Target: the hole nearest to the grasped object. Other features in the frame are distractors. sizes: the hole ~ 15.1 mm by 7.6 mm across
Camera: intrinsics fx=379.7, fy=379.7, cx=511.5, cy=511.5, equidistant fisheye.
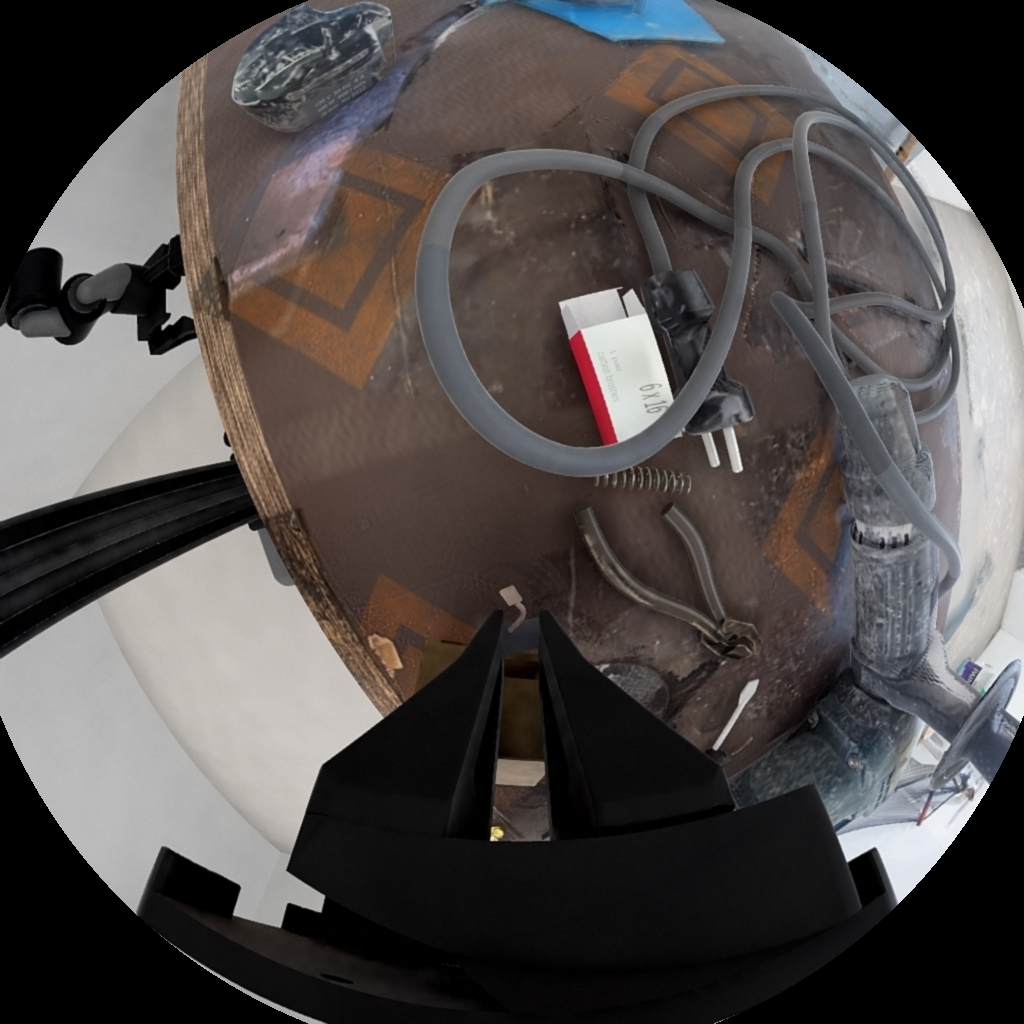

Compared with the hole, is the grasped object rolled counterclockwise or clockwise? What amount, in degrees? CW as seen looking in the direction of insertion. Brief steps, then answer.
Across its leading end, its midline runs from (501, 648) to (540, 641)
Matched to the hole, that would run from (501, 645) to (541, 645)
So it's rolled about 14° counterclockwise
So: Counterclockwise, 14 degrees
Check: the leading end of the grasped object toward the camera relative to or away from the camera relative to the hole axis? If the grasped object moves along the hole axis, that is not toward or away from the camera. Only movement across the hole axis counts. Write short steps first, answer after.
Leading end at (521, 645), hole at (519, 669)
Gap along the axis ≈ 15.2 mm
Pushed straight in, it lands at (514, 669)
Its miss has a component of 1.6 px toward the camera
Scale that way ≈ 2.44 px/mm
Offset = 1.6 / 2.44 = 0.7 mm
So: Toward
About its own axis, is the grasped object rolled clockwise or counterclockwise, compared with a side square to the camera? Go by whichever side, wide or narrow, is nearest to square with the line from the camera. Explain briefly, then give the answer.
Across its leading end, its midline runs from (501, 648) to (540, 641)
Square to the camera, that would run from (501, 646) to (541, 644)
So it's rolled about 10° counterclockwise
So: Counterclockwise
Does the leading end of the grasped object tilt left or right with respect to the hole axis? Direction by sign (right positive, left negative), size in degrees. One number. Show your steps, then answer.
Leading end at (521, 645)
20 mm back along its center line: (519, 607)
If it were straight, that would be at (532, 604)
The difference has a component of 11.7 px left
At about 3.68 px/mm, that's 11.7 / 3.68 = 3.2 mm
Its back end leans asin(3.2 / 20) = 9° that way, so its leading end points right
So: 9
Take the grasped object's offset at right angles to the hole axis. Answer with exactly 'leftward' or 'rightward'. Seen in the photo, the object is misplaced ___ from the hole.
leftward
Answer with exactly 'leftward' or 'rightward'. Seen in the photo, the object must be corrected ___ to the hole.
rightward
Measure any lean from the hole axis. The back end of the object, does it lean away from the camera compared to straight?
No
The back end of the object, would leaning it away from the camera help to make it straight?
Yes
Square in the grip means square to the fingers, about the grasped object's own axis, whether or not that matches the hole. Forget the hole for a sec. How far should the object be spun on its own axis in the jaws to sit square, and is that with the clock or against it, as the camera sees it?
12 degrees with the clock
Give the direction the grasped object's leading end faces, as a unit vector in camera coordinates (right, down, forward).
[0.04, 0.78, 0.63]
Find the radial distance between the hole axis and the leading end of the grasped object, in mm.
1.8 mm
